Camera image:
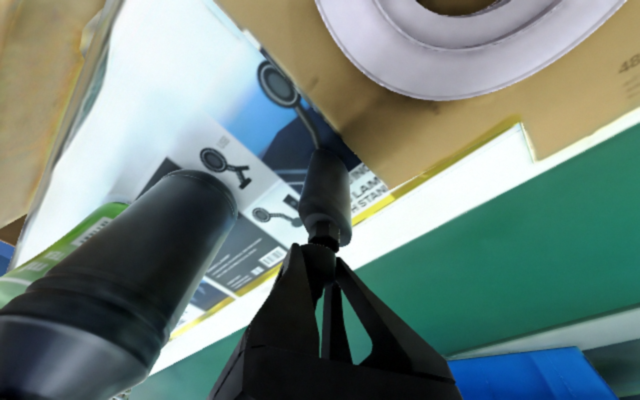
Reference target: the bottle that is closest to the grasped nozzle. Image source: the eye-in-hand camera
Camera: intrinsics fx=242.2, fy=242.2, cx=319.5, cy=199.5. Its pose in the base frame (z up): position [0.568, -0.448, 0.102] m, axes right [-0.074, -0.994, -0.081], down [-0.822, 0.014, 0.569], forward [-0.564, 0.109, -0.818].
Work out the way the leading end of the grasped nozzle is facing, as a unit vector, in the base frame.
[0.24, -0.04, -0.97]

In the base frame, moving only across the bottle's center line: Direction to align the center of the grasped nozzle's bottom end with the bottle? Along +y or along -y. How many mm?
4.8 mm -y

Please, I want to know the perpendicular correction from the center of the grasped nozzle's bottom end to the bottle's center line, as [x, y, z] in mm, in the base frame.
[-1.5, -4.8, 0.0]

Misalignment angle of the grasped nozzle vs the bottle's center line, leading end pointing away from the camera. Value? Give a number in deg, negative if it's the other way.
-14
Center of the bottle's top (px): (323, 246)
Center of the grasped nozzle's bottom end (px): (314, 254)
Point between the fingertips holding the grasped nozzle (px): (313, 257)
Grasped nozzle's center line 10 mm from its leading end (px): (312, 270)
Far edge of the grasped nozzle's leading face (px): (313, 264)
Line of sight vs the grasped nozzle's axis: 62 degrees
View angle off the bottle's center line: 46 degrees
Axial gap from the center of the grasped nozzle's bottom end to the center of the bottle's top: 8.4 mm
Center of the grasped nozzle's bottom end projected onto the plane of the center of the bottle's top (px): (315, 244)
